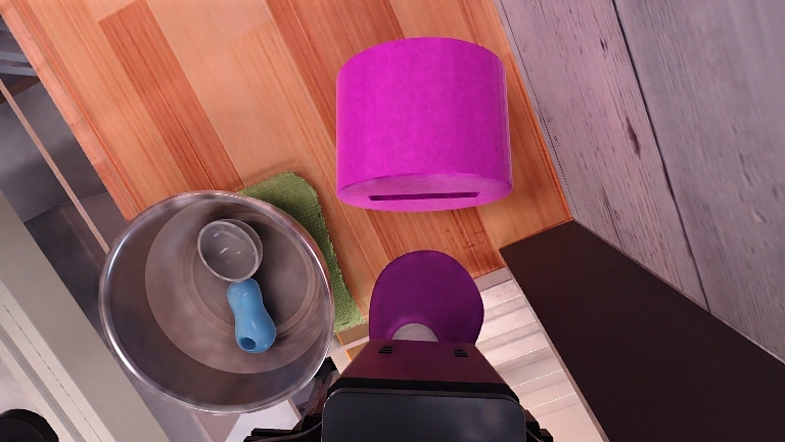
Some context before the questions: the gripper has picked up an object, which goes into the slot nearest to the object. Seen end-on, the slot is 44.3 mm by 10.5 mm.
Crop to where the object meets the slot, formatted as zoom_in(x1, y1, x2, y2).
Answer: zoom_in(300, 180, 540, 420)
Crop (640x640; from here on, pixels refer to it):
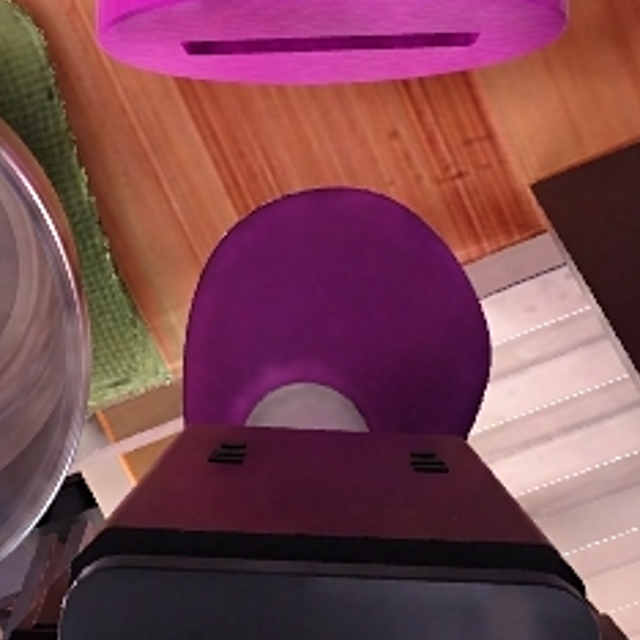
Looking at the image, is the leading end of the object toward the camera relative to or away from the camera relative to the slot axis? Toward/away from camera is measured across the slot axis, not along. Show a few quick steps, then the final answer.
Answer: Leading end at [335, 187], slot at [329, 44]
Gap along the axis ≈ 22.2 mm
Pushed straight in, it lands at [330, 37]
Its miss has a component of 6.4 px toward the camera
Scale that way ≈ 1.41 px/mm
Offset = 6.4 / 1.41 = 4.5 mm
Final answer: toward
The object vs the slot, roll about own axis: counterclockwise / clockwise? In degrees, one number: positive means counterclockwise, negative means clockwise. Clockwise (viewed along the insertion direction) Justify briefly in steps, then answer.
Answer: Across its leading end, its midline runs from [281, 187] to [388, 187]
Matched to the slot, that would run from [281, 187] to [388, 187]
So it's rolled about 0°
Final answer: 0
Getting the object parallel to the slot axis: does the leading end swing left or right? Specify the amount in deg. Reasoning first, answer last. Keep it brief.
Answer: Leading end at [335, 187]
30 mm back along its center line: [335, 400]
If it were straight, that would be at [341, 400]
The difference has a component of 6.3 px left
At about 7.13 px/mm, that's 6.3 / 7.13 = 0.9 mm
Its tail end leans asin(0.9 / 30) = 2° that way, so its leading end points right
Final answer: left, 2°
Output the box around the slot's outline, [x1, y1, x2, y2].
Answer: [179, 31, 481, 55]
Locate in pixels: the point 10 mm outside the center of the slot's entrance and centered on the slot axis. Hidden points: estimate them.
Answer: [331, 109]
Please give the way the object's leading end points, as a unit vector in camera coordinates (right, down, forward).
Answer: [0.01, -0.99, 0.14]
